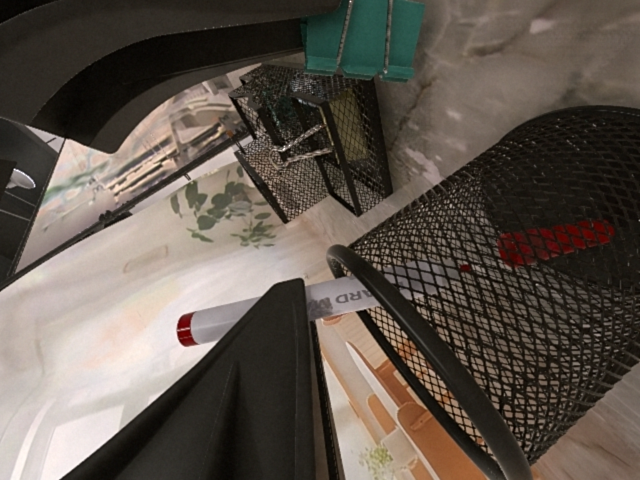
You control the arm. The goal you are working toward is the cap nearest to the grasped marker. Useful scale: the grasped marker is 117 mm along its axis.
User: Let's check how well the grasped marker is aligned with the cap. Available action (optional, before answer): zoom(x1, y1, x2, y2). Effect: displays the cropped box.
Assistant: zoom(380, 160, 610, 390)
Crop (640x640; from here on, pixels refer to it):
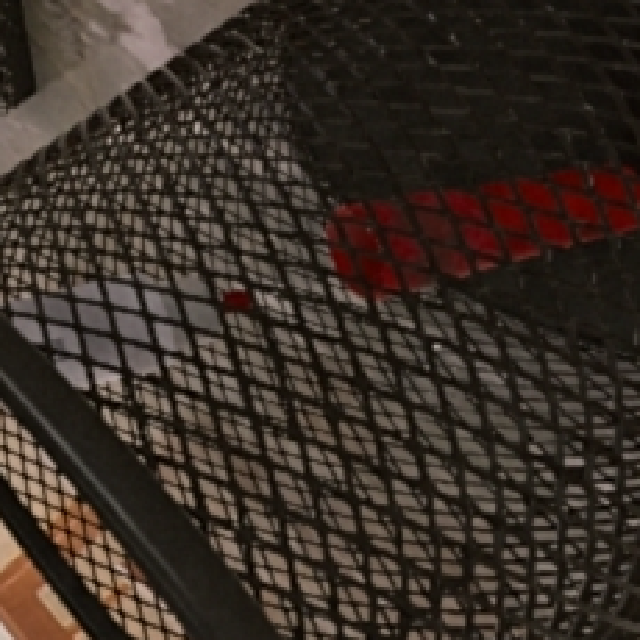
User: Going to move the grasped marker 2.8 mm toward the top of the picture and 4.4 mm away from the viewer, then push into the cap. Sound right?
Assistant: Not yet. Tilt the grasped marker's back end 7° away from the viewer, pivoting on its leading end. Then make that move, and guide it straight in.
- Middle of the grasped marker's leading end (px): (256, 296)
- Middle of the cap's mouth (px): (353, 254)
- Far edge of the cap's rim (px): (332, 259)
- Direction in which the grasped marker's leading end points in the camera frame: [0.97, -0.23, -0.03]
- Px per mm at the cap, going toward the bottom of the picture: 7.2
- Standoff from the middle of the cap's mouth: 15.8 mm
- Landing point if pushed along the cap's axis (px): (377, 270)
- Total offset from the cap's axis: 5.2 mm
